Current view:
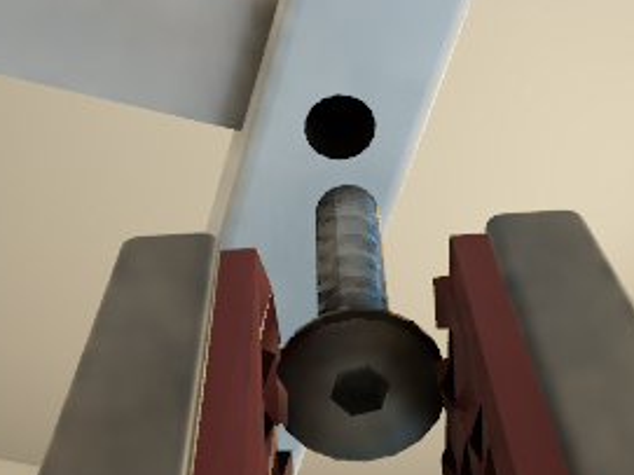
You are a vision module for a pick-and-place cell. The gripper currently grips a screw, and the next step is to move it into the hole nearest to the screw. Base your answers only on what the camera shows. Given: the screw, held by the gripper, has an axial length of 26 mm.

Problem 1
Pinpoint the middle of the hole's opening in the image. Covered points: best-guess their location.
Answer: [339, 127]

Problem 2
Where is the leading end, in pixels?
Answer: [346, 210]

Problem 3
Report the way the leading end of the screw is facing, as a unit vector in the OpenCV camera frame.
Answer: [-0.03, -0.48, 0.88]

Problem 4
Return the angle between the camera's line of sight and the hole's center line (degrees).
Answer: 26.1°

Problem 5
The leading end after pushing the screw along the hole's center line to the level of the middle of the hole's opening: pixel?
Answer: [335, 100]

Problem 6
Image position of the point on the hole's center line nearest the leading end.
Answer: [351, 241]

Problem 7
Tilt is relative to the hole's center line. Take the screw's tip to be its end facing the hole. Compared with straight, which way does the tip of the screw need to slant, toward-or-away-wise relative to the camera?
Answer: Toward the camera

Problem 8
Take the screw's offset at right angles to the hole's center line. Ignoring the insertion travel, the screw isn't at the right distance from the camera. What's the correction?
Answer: Move it farther from the camera.

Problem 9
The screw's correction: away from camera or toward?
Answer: Away from the camera.

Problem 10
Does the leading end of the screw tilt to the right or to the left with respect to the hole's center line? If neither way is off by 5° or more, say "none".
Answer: none
